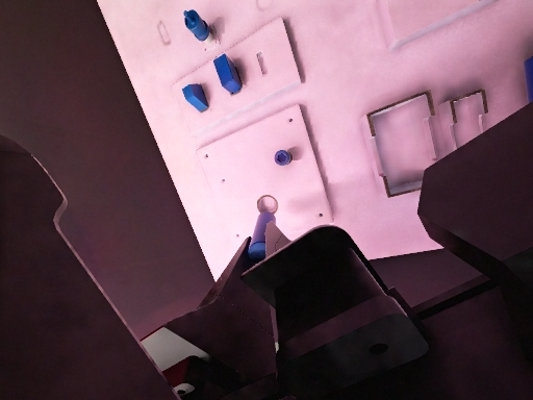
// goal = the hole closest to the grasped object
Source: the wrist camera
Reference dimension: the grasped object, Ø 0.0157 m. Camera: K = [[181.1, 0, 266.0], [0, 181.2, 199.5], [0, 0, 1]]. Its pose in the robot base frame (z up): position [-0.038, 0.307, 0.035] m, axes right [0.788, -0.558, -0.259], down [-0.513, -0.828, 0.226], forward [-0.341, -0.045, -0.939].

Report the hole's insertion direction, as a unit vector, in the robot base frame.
[0.00, 0.00, -1.00]
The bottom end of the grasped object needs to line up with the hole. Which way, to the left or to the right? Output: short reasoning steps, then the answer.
Leading end at [266, 220], hole at [267, 205]
Gap along the axis ≈ 31.7 mm
Pushed straight in, it lands at [274, 209]
Its miss has a component of 7.4 px to the right
Scale that way ≈ 0.98 px/mm
Offset = 7.4 / 0.98 = 7.6 mm
Answer: left
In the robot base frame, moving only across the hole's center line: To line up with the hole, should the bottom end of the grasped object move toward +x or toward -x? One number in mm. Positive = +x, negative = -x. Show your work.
Move to the right ≈ -7.6 mm, along [0.82, -0.58, 0.00]
Move toward the bottom of the picture ≈ -3.5 mm, along [-0.58, -0.82, 0.00]
x: -7.6 × 0.82 + -3.5 × -0.58 = -4.2 mm
Answer: -4.2
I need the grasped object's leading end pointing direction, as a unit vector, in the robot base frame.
[-0.13, 0.16, -0.98]
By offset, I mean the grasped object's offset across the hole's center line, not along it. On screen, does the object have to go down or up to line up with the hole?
Up
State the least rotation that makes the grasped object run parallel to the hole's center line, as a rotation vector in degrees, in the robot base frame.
[-9, -8, 0]
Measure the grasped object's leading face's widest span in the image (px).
19 px
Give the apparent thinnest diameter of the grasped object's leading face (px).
17 px
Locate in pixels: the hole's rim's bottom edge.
[267, 214]
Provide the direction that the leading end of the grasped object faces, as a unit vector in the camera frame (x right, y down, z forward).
[0.06, -0.28, 0.96]
